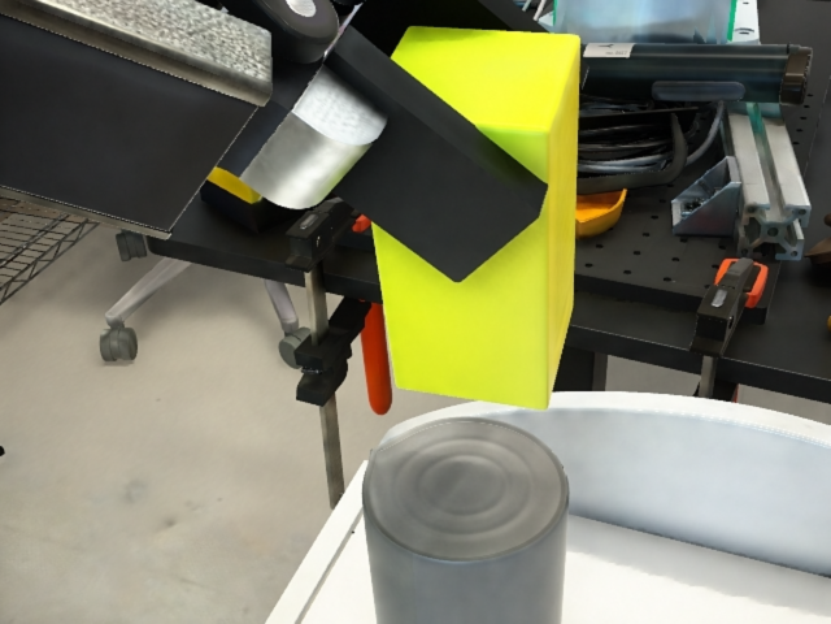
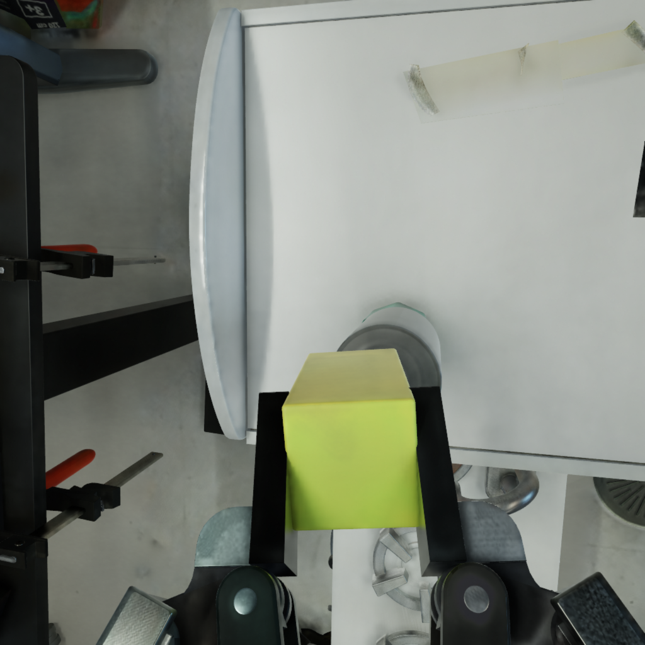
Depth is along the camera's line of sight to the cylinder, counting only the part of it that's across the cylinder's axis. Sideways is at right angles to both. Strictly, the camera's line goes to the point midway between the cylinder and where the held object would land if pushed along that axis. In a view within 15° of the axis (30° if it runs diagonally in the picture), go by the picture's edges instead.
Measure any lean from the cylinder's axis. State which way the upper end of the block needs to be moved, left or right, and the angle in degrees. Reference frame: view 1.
Right, 2 degrees
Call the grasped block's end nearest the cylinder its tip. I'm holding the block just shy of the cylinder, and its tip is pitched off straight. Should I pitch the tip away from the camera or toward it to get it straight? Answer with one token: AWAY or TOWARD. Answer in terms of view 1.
TOWARD
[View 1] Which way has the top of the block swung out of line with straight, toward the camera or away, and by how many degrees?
Toward the camera, 8°
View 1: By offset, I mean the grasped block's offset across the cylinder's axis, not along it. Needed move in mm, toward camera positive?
4.9 mm
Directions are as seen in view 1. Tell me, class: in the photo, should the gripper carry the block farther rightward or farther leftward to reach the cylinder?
It should carry it farther leftward.
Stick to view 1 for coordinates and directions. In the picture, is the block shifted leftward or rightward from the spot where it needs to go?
It's shifted rightward.
